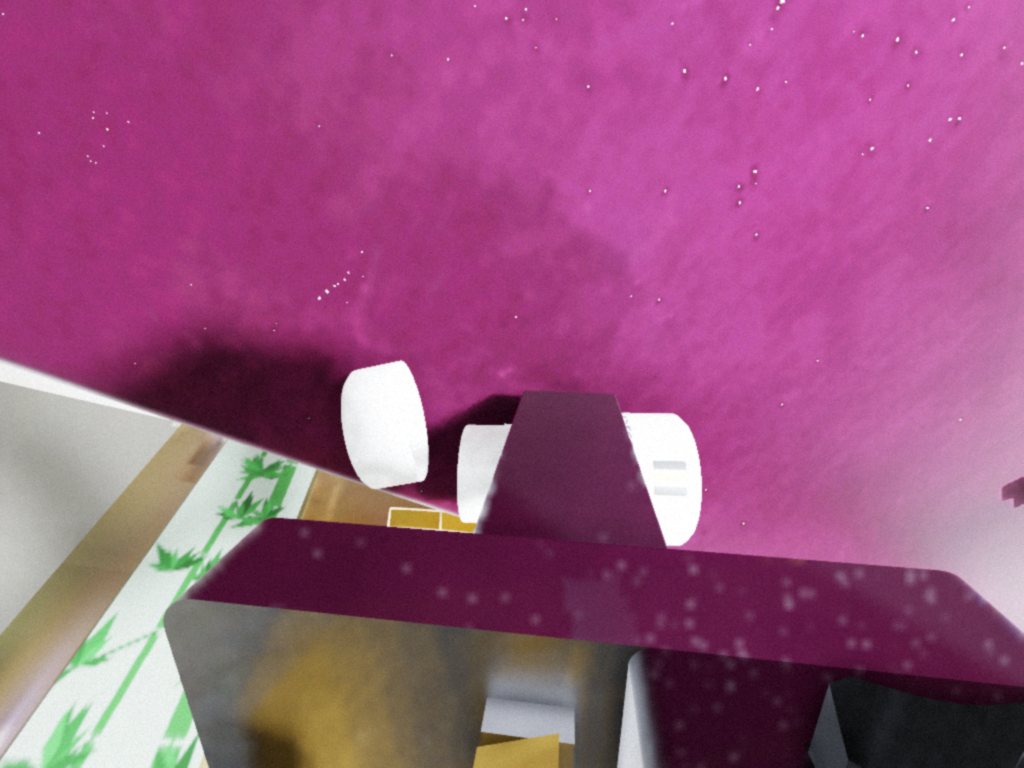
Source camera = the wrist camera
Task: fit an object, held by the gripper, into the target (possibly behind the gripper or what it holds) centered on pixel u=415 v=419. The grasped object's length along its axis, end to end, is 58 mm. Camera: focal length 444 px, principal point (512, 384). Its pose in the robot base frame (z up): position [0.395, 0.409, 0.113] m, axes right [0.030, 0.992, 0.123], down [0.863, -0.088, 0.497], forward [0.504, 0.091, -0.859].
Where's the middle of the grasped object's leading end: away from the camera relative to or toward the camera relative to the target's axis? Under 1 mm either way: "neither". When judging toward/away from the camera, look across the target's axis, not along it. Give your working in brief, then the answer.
Leading end at (465, 472), target at (415, 419)
Gap along the axis ≈ 9.3 mm
Pushed straight in, it lands at (431, 479)
Its miss has a component of 6.1 px away from the camera
Scale that way ≈ 0.72 px/mm
Offset = 6.1 / 0.72 = 8.5 mm
Final answer: Away
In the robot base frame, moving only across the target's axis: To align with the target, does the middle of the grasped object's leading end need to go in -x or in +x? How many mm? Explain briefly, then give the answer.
Move down in the image ≈ -16.1 mm, along [0.79, 0.09, 0.60]
Move away from the camera ≈ -8.5 mm, along [0.60, 0.07, -0.80]
x: -16.1 × 0.79 + -8.5 × 0.6 = -17.8 mm
Final answer: -x, 17.8 mm
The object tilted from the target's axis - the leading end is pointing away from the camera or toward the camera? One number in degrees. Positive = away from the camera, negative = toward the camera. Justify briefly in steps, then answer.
If it were straight, the object would be seen about 84° from end-on
It's seen about 81° from end-on
Its rear end leans 84 - 81 = 3° toward the camera, so its leading end points away from the camera
Final answer: 3
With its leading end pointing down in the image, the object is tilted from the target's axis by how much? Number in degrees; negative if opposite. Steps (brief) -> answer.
Leading end at (465, 472)
50 mm back along its center line: (651, 477)
If it were straight, that would be at (643, 437)
The difference has a component of 38.8 px down in the image
At about 3.76 px/mm, that's 38.8 / 3.76 = 10.3 mm
Its rear end leans asin(10.3 / 50) = 12° that way, so its leading end points up in the image
Final answer: -12
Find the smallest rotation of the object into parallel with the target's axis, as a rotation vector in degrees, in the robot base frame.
[-10, -1, 7]
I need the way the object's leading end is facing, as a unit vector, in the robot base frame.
[-0.02, -0.98, -0.17]
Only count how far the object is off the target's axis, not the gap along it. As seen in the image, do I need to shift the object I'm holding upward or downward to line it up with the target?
upward
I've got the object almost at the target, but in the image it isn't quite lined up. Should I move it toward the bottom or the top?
top
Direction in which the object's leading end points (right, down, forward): [-1.00, -0.01, 0.05]
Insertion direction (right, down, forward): [-0.98, 0.19, -0.03]
